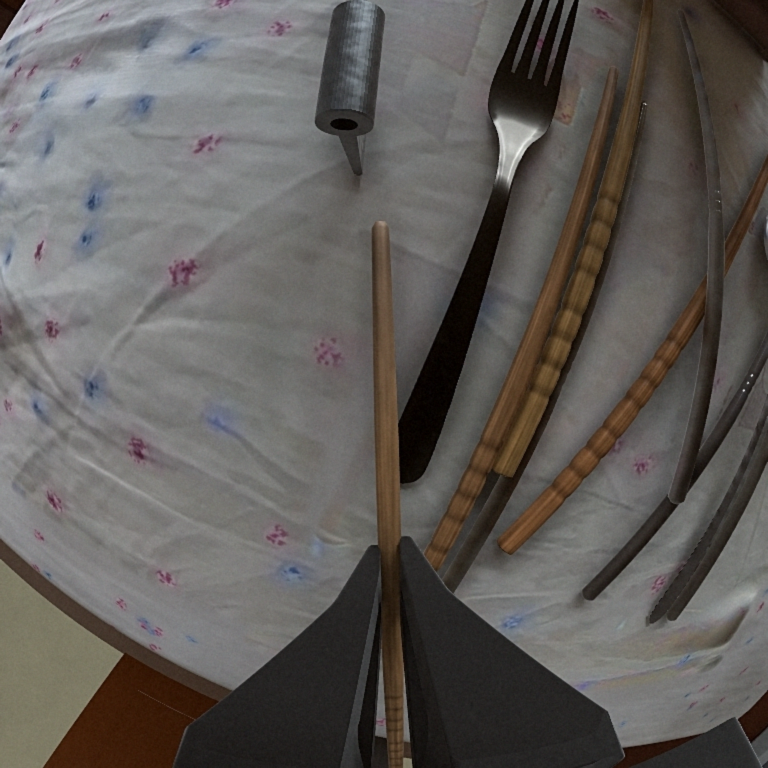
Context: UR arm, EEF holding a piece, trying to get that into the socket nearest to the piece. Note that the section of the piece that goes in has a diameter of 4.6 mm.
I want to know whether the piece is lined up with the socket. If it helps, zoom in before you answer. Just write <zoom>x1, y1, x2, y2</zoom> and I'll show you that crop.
<zoom>180, 70, 480, 370</zoom>
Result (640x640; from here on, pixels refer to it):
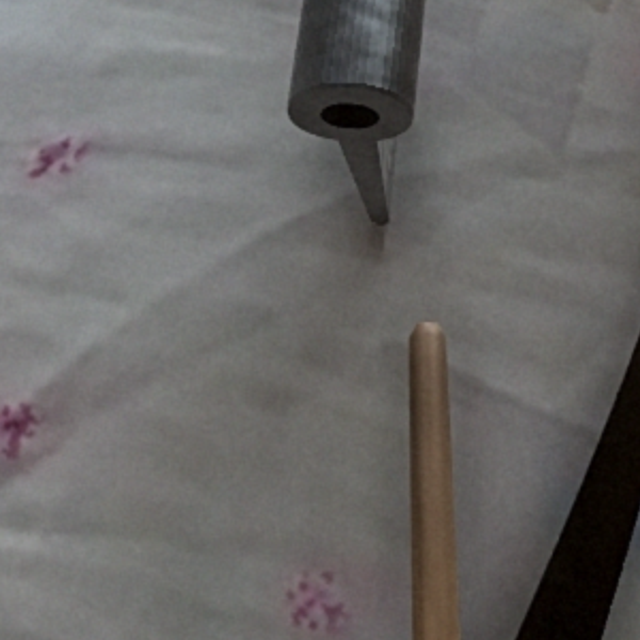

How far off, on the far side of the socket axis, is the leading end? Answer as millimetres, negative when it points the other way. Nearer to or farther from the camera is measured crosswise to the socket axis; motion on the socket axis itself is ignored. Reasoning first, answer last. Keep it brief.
Leading end at x=426, y=324, socket at x=350, y=116
Gap along the axis ≈ 23.2 mm
Pushed straight in, it lands at x=442, y=130
Its miss has a component of 7.1 px further from the camera
Scale that way ≈ 3.92 px/mm
Offset = 7.1 / 3.92 = 1.8 mm
Final answer: 1.8

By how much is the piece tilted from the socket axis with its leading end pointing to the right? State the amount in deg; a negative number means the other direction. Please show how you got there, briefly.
Leading end at x=426, y=324
30 mm back along its center line: x=435, y=607
If it were straight, that would be at x=406, y=607
The difference has a component of 29.6 px to the right
At about 9.48 px/mm, that's 29.6 / 9.48 = 3.1 mm
Its back end leans asin(3.1 / 30) = 6° that way, so its leading end points to the left
Final answer: -6

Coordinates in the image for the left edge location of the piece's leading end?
x=407, y=324
